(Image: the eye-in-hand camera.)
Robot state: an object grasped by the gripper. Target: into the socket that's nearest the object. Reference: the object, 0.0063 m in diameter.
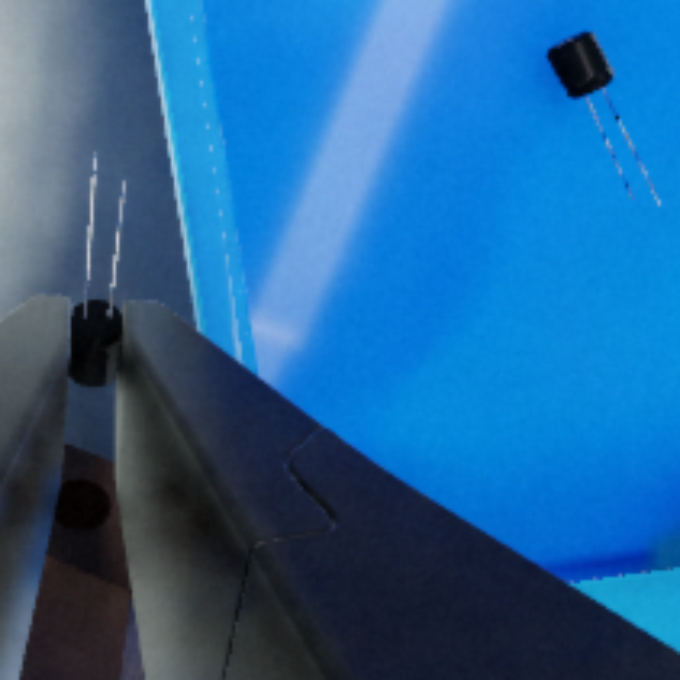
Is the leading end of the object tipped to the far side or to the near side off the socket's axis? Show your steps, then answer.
Leading end at [92, 367]
20 mm back along its center line: [104, 233]
If it were straight, that would be at [102, 218]
The difference has a component of 13.9 px to the near side
At about 6.26 px/mm, that's 13.9 / 6.26 = 2.2 mm
Its back end leans asin(2.2 / 20) = 6° that way, so its leading end points to the far side
Answer: Far side
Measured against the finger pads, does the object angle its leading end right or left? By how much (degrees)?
0°
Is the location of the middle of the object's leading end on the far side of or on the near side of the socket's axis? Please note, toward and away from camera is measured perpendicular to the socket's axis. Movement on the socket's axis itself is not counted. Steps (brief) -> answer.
Leading end at [92, 367], socket at [80, 504]
Gap along the axis ≈ 21.8 mm
Pushed straight in, it lands at [83, 494]
Its miss has a component of 10.1 px to the far side
Scale that way ≈ 6.61 px/mm
Offset = 10.1 / 6.61 = 1.5 mm
Answer: Far side
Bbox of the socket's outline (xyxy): [48, 479, 111, 530]
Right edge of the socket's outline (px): [112, 507]
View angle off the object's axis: 39°
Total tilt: 6°
